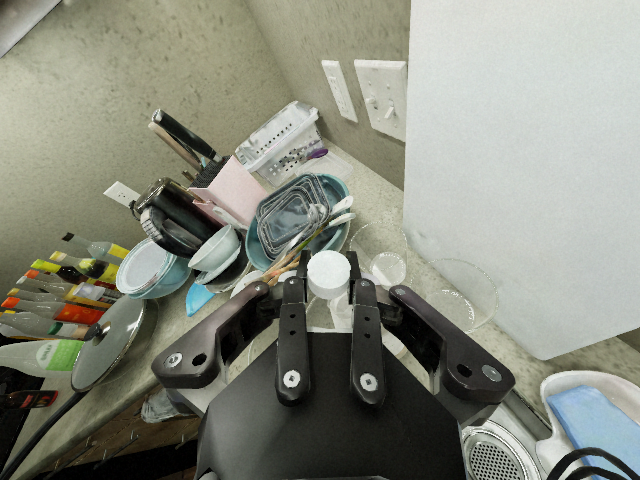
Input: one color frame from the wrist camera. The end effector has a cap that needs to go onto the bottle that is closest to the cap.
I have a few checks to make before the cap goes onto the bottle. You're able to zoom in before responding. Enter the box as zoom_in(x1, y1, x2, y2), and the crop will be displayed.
zoom_in(270, 240, 380, 350)
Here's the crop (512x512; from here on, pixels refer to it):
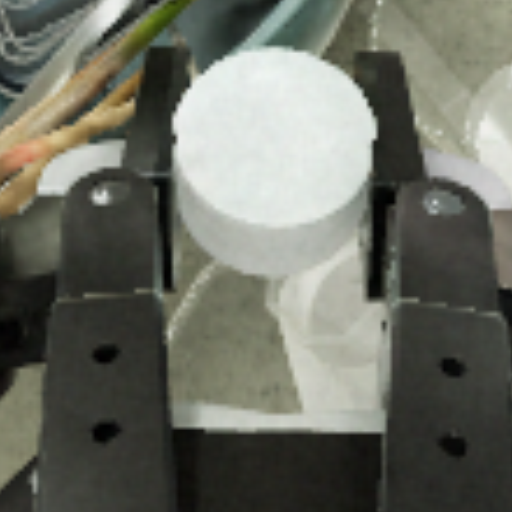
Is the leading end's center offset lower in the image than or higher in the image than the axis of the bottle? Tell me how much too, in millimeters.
2.8 mm higher
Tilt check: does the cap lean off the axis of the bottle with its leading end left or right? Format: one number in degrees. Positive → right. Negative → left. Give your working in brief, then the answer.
Leading end at (270, 184)
10 mm back along its center line: (273, 154)
If it were straight, that would be at (243, 160)
The difference has a component of 27.5 px right
At about 6.16 px/mm, that's 27.5 / 6.16 = 4.5 mm
Its tail end leans asin(4.5 / 10) = 27° that way, so its leading end points left
Answer: -27
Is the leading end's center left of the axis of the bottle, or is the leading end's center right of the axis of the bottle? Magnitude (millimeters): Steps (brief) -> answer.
Leading end at (270, 184), bottle at (324, 278)
Gap along the axis ≈ 38.2 mm
Pushed straight on, it lands at (354, 259)
Its miss has a component of 31.5 px right
Scale that way ≈ 5.04 px/mm
Offset = 31.5 / 5.04 = 6.2 mm
Answer: 6.2 mm right
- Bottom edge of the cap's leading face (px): (273, 277)
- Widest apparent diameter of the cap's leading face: 192 px
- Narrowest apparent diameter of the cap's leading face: 174 px
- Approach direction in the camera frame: [0.44, 0.51, 0.74]
